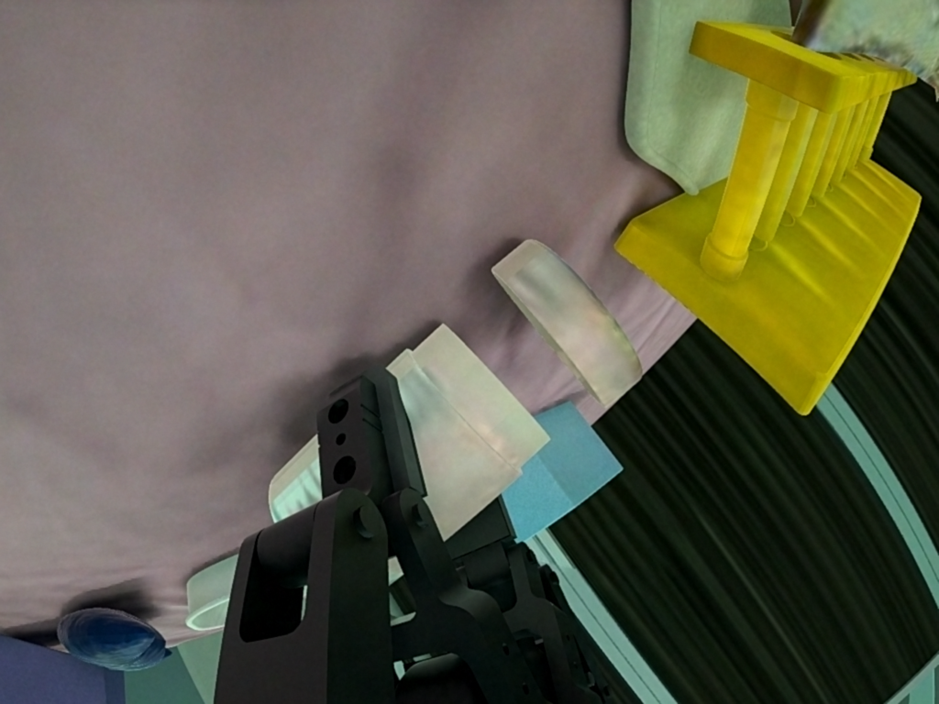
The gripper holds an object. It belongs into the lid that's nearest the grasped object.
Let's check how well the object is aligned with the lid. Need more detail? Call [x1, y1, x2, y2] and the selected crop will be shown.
[310, 240, 620, 550]
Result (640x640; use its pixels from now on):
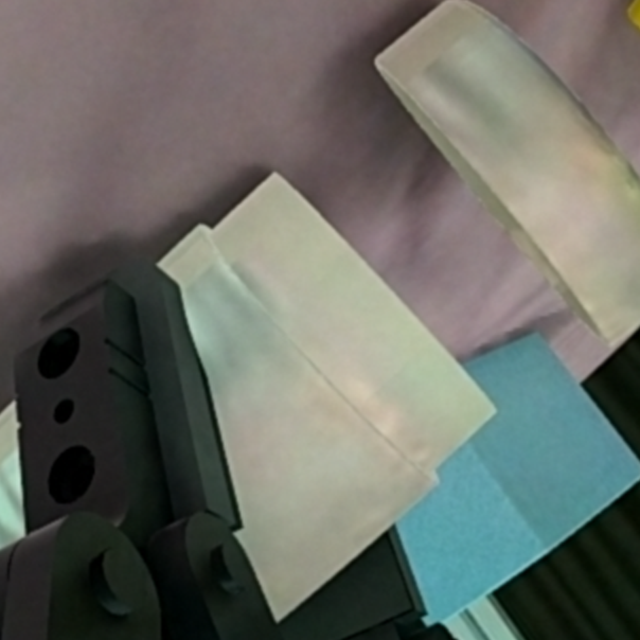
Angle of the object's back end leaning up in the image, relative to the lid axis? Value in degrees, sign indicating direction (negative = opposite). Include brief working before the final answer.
Leading end at (385, 292)
30 mm back along its center line: (232, 432)
If it were straight, that would be at (229, 417)
The difference has a component of 13.9 px down in the image
At about 6.81 px/mm, that's 13.9 / 6.81 = 2.0 mm
Its back end leans asin(2.0 / 30) = 4° that way, so its leading end points up in the image
Answer: -4
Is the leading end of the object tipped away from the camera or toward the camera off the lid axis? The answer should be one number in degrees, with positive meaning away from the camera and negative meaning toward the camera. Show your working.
If it were straight, the object would be seen about 97° from end-on
It's seen about 88° from end-on
Its back end leans 97 - 88 = 9° toward the camera, so its leading end points away from the camera
Answer: 9
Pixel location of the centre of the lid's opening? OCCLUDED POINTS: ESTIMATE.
(491, 204)
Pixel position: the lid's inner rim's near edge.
(498, 198)
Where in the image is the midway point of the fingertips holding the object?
(218, 408)
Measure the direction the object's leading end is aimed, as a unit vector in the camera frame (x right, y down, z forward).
[0.73, -0.68, 0.03]
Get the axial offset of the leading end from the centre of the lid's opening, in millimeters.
19.4 mm
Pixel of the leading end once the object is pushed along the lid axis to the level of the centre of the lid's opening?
(490, 205)
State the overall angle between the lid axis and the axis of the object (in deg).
9°
